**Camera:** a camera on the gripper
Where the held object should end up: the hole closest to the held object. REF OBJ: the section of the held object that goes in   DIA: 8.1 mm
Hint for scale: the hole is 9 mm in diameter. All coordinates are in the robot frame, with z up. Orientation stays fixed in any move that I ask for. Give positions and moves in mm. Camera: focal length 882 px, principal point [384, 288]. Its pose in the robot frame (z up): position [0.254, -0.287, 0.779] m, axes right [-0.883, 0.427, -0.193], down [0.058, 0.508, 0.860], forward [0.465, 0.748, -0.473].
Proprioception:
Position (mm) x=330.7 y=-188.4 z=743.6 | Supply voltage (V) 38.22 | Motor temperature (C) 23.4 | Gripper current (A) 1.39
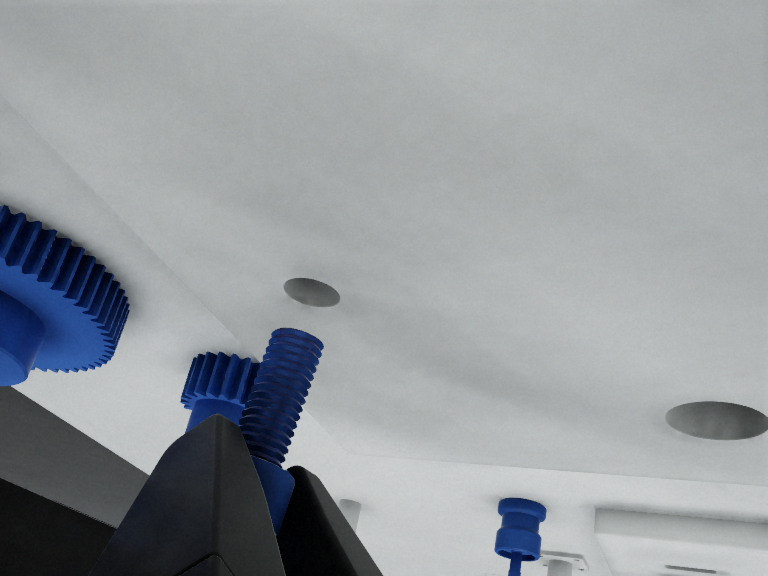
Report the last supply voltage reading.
38.22 V

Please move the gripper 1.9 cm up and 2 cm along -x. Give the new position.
x=310.7 y=-188.4 z=762.6
